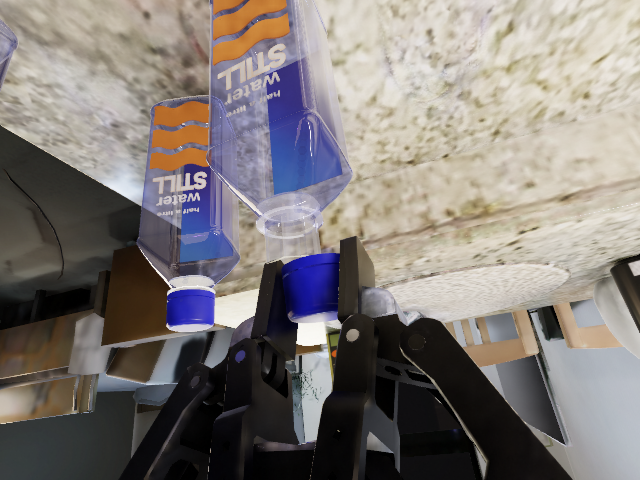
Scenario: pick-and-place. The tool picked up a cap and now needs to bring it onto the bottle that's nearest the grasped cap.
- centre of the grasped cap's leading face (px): (317,265)
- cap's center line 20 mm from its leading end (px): (324,311)
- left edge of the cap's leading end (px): (281,270)
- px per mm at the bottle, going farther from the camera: 0.8
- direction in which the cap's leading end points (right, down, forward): [-0.14, -0.92, 0.35]
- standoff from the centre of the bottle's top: 3.4 mm
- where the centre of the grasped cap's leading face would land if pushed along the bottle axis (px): (316,258)
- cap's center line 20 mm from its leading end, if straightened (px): (323,311)

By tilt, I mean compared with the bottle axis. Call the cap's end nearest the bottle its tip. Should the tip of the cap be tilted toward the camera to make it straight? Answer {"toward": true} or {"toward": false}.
{"toward": false}

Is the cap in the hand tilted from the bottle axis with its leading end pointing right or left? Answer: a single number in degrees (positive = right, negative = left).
-1.5

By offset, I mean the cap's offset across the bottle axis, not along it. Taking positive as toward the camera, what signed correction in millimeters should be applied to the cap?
-6.2 mm

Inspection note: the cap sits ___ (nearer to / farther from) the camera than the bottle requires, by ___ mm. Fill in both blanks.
Nearer to, 6.2 mm
